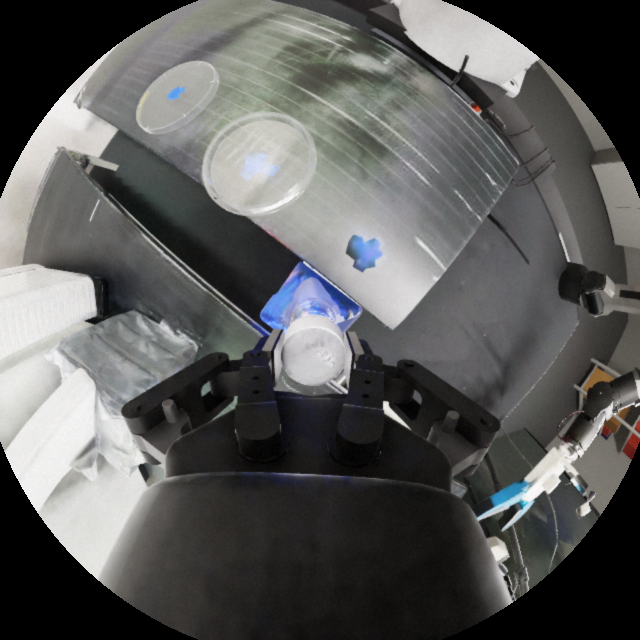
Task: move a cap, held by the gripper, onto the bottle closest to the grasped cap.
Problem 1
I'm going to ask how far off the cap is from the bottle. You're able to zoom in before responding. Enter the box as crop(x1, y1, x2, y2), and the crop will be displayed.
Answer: crop(250, 280, 360, 390)
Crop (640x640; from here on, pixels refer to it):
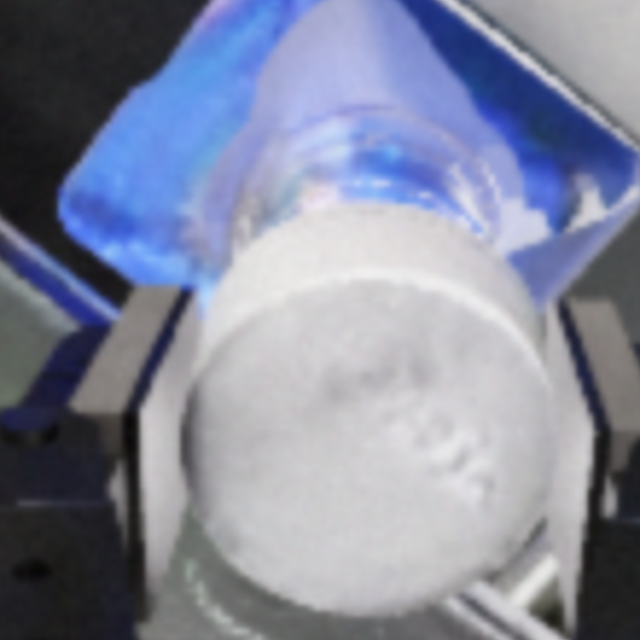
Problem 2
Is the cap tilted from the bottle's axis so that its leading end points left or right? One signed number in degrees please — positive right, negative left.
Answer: 0
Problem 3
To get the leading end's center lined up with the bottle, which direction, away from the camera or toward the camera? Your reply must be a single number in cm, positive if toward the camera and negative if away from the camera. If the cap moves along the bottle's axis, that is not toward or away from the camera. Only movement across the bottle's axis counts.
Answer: 0.3
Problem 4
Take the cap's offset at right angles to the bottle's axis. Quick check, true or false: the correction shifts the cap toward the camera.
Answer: True
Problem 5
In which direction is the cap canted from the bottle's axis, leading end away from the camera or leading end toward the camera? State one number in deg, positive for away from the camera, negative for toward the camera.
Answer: -1
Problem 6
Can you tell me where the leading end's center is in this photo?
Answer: (371, 367)
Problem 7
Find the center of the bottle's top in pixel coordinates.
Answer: (373, 304)
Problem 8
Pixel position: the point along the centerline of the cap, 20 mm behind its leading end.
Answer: (370, 443)
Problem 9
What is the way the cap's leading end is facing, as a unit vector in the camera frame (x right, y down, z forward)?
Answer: [-0.02, -0.30, 0.95]
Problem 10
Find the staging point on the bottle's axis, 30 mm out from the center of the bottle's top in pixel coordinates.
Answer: (372, 400)
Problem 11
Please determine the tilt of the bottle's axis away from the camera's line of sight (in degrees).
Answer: 20°
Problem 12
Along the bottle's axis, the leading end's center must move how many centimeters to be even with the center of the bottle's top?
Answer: 1.3 cm
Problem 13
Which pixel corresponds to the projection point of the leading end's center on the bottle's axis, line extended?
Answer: (372, 342)
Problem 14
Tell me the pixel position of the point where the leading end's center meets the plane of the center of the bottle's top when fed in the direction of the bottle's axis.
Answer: (371, 327)
